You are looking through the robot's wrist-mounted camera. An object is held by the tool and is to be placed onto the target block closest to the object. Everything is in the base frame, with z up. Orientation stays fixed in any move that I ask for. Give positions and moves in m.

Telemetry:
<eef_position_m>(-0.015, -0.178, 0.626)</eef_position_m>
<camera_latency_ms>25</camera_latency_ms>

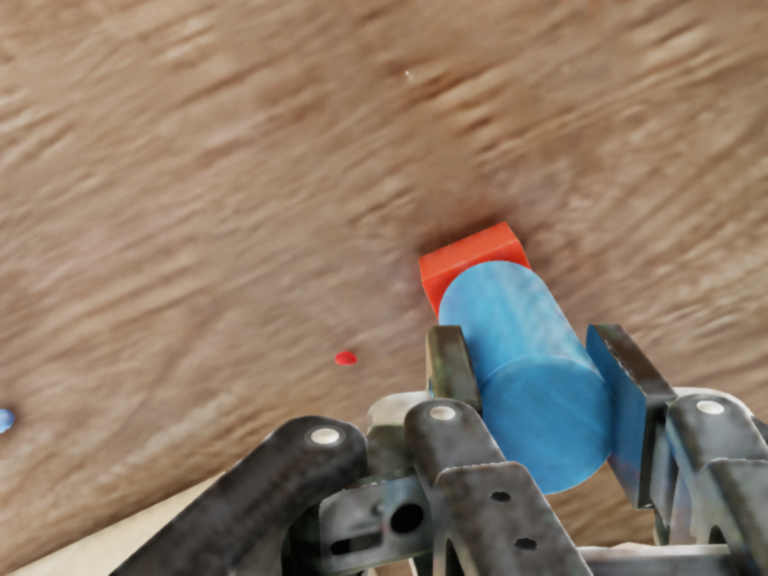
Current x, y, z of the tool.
(-0.015, -0.178, 0.626)
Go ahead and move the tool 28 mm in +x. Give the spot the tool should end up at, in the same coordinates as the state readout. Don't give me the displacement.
(0.013, -0.178, 0.626)
